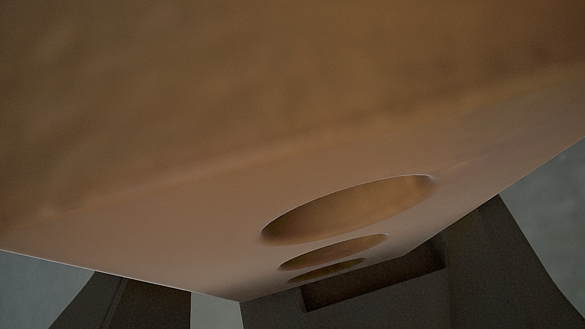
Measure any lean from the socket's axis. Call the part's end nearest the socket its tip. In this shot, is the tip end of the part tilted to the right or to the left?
It's tilted to the left.

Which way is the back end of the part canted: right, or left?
It's canted right.

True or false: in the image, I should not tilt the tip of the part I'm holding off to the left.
True

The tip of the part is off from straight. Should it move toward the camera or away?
toward

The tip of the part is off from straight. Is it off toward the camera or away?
away

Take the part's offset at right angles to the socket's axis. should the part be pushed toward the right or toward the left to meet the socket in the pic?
toward the right

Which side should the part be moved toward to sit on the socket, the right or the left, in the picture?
right

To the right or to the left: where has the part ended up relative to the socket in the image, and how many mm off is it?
To the left, 15.7 mm
